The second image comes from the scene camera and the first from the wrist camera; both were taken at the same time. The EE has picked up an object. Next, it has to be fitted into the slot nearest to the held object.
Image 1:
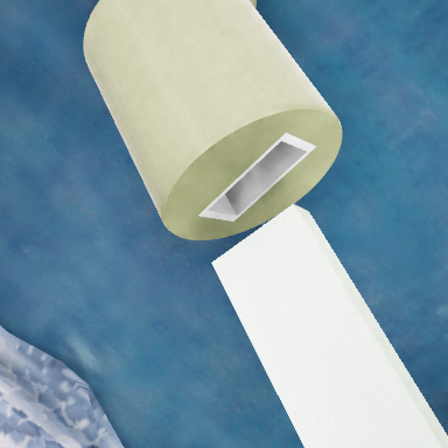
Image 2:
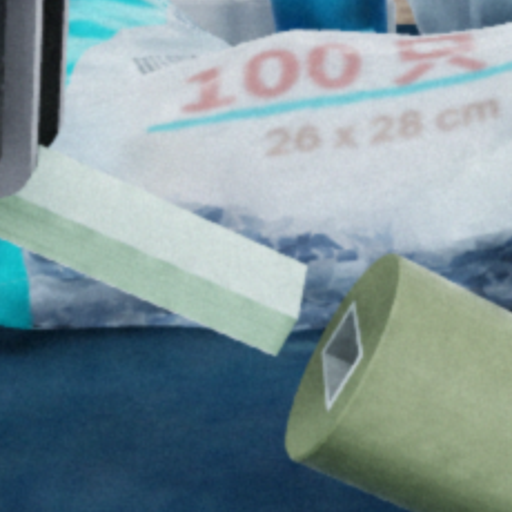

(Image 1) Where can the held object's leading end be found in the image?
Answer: (261,236)
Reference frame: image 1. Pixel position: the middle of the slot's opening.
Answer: (257,180)
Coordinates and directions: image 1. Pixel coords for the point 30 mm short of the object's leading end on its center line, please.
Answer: (346,388)
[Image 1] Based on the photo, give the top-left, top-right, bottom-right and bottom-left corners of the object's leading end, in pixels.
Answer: (211,262), (293,203), (308,211), (232,266)
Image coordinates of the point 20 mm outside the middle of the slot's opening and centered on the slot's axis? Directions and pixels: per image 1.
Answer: (309,265)
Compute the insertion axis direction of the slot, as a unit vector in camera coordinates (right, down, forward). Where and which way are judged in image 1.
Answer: [-0.48, -0.74, 0.46]
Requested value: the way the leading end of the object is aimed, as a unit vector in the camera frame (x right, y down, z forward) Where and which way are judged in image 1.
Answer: [-0.48, -0.78, 0.41]
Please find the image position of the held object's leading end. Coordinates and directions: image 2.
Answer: (291,309)
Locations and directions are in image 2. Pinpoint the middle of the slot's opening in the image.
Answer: (341,353)
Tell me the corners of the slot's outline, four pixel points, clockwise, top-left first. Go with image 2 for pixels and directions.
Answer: (352,307), (359,355), (329,403), (324,352)
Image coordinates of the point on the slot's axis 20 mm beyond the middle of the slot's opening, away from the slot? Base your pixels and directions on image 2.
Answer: (234,302)
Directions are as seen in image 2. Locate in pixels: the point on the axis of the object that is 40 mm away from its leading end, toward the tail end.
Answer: (63,208)
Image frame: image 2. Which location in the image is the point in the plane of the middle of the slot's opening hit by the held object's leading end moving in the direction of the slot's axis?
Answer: (344,335)
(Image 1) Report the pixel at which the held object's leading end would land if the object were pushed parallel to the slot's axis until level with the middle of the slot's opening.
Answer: (236,194)
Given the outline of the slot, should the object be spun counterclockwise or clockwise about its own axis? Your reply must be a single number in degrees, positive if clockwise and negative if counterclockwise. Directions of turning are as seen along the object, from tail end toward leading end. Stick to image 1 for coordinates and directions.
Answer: -9
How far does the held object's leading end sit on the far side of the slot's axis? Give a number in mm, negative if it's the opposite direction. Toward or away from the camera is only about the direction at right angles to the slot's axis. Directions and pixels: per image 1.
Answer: 0.4
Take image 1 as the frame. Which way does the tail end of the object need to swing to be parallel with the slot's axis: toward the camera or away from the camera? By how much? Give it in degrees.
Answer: Toward, 3°
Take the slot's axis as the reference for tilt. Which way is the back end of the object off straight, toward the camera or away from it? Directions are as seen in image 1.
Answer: Away from the camera, by 3°.
